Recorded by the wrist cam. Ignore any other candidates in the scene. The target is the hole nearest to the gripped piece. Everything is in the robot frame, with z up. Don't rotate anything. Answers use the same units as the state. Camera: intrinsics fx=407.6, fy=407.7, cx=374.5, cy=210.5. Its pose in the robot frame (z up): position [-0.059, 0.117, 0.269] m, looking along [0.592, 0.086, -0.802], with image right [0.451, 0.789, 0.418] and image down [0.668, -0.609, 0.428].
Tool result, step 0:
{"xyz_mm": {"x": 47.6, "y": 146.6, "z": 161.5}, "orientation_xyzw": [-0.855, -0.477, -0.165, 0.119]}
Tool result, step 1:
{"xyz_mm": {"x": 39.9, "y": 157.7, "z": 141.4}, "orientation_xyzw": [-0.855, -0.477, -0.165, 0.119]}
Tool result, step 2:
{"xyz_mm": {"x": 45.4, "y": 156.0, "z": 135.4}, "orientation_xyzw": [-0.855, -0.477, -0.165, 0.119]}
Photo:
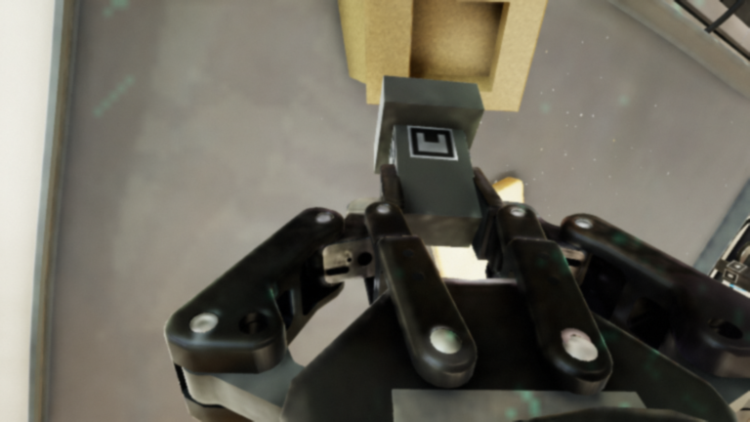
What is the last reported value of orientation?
[-0.855, -0.477, -0.165, 0.119]
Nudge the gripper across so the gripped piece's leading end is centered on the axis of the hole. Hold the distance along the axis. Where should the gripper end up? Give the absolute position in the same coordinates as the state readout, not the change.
{"x": 35.0, "y": 172.4, "z": 147.2}
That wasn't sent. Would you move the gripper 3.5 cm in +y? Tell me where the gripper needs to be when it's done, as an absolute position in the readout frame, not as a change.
{"x": 45.4, "y": 191.0, "z": 135.4}
